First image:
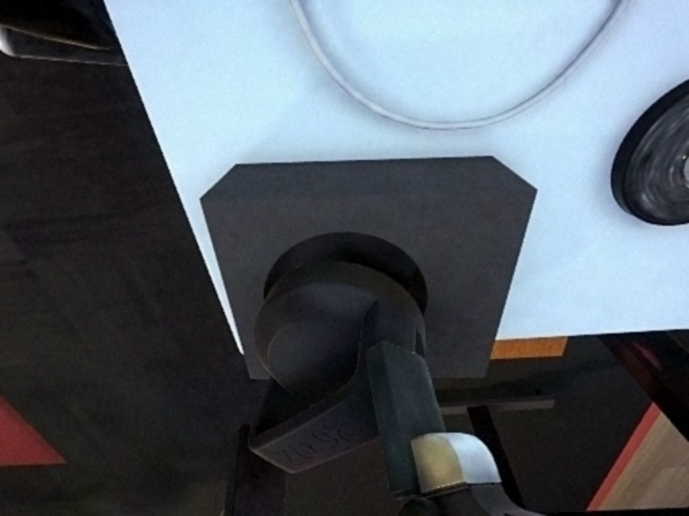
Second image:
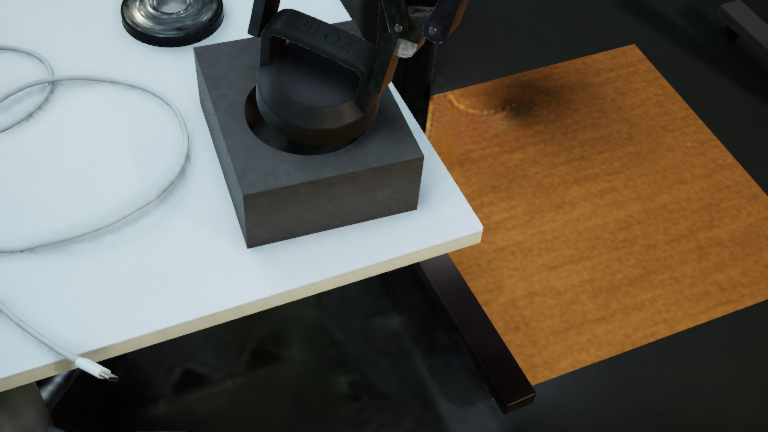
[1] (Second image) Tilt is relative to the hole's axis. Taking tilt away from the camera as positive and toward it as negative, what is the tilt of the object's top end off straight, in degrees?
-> -7°
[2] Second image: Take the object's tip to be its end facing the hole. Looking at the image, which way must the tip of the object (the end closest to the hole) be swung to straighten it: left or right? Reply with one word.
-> right
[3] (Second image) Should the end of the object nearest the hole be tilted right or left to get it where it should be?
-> right
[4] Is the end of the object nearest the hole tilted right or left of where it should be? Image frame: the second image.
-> left
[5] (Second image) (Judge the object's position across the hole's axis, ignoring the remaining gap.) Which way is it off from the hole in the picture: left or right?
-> Right
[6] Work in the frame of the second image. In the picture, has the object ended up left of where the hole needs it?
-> No
